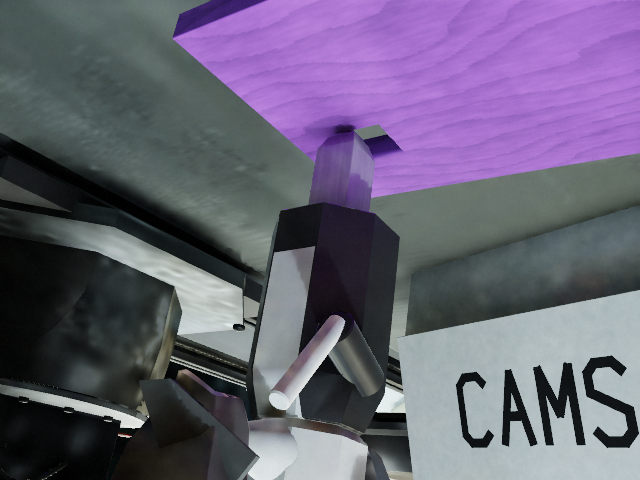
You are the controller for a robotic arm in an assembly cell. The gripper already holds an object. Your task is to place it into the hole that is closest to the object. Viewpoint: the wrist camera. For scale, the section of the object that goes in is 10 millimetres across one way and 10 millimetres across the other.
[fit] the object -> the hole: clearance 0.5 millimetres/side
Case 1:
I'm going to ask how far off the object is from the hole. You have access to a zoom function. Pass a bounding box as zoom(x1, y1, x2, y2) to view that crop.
zoom(250, 40, 480, 270)
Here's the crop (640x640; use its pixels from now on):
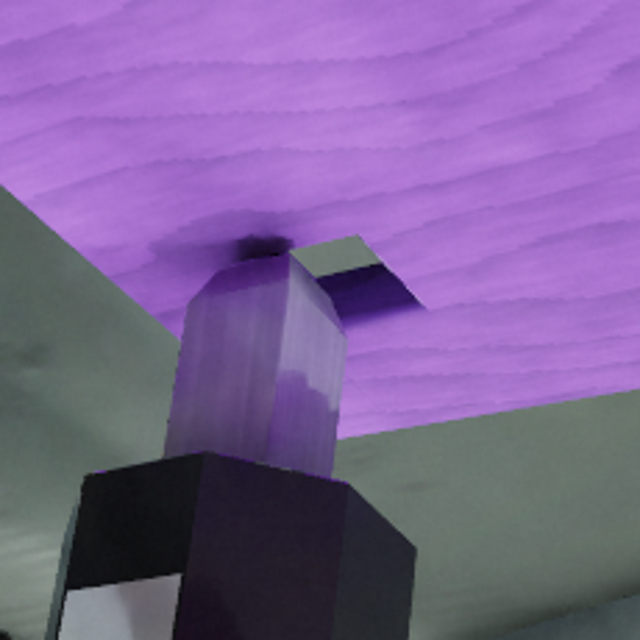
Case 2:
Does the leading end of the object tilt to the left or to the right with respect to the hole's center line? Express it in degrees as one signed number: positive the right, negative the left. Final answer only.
-1
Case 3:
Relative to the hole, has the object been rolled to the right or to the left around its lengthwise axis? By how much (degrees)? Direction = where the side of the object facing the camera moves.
Right, 1°
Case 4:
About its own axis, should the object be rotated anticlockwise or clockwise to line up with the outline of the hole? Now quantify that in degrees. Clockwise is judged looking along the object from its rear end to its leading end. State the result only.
Anticlockwise, 1°
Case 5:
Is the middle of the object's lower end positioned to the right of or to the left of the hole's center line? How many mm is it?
Left, 4.8 mm
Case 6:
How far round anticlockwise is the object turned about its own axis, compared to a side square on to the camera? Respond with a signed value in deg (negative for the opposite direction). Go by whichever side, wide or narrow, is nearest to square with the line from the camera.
36
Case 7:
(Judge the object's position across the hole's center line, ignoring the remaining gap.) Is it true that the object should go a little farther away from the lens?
Yes
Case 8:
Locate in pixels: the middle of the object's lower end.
(273, 282)
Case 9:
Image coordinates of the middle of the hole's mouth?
(330, 288)
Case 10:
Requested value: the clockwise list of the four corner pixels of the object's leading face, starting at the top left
(207, 267), (290, 245), (339, 298), (257, 318)
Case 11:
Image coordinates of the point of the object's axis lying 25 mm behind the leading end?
(235, 549)
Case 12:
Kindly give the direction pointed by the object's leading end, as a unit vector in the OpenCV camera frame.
[0.14, -0.89, 0.43]
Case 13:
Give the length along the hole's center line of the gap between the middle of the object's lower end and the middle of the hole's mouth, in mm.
2.5 mm
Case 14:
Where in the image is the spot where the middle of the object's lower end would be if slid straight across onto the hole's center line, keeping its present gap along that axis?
(326, 314)
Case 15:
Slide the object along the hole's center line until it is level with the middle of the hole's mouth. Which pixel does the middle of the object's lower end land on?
(277, 257)
